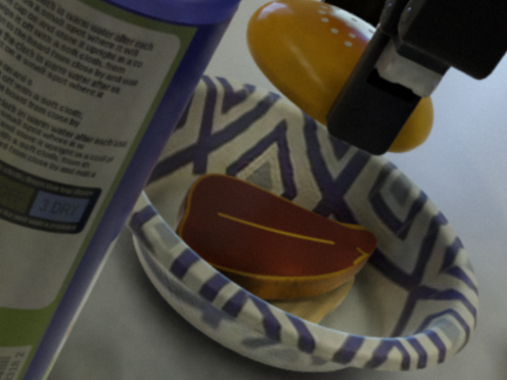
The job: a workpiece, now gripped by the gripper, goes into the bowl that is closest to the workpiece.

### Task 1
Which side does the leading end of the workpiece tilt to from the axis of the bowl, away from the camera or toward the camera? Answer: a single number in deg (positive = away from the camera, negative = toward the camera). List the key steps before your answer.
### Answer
If it were straight, the workpiece would be seen about 68° from end-on
It's seen about 69° from end-on
Its rear end leans 69 - 68 = 1° away from the camera, so its leading end points toward the camera
=> -1
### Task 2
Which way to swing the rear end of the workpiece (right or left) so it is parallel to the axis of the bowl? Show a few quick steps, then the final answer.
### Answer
Leading end at [334, 87]
20 mm back along its center line: [365, 40]
If it were straight, that would be at [363, 39]
The difference has a component of 2.3 px right
At about 3.02 px/mm, that's 2.3 / 3.02 = 0.8 mm
Its rear end leans asin(0.8 / 20) = 2° that way, so its leading end points left
=> Left
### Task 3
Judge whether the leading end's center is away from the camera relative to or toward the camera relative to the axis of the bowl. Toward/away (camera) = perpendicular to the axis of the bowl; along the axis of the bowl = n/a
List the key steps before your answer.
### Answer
Leading end at [334, 87], bowl at [303, 201]
Gap along the axis ≈ 37.0 mm
Pushed straight in, it lands at [285, 169]
Its miss has a component of 17.2 px away from the camera
Scale that way ≈ 1.32 px/mm
Offset = 17.2 / 1.32 = 13.0 mm
=> Away
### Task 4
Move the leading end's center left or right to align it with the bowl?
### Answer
Right
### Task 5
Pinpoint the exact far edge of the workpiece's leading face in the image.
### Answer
[353, 59]
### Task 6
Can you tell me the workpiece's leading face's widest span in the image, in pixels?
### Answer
206 px
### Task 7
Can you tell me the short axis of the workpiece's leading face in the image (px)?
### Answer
75 px
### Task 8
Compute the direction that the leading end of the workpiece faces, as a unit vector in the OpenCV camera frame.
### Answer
[-0.53, 0.69, 0.49]
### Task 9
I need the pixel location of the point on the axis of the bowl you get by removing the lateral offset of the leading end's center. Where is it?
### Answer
[354, 118]
